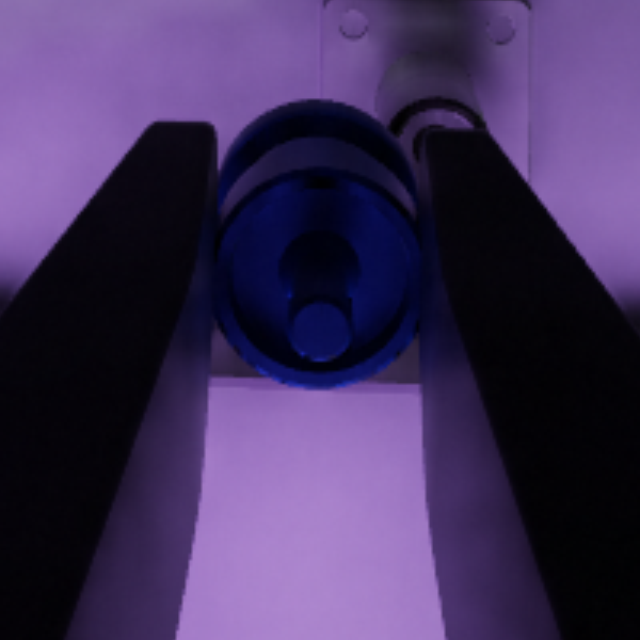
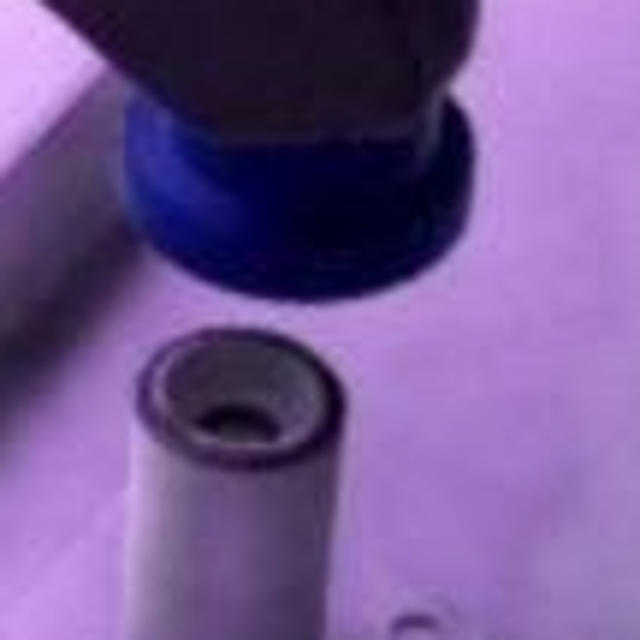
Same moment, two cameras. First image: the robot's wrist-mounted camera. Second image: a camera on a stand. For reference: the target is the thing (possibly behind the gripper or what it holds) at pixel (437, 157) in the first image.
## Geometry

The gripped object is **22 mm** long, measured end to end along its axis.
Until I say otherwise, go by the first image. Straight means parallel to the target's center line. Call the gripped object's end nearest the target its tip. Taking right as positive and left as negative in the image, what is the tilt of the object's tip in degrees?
-2°

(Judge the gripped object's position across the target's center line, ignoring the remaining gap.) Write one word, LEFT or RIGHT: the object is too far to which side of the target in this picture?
LEFT

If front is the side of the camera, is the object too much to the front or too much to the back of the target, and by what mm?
Too much to the back, 1 mm.
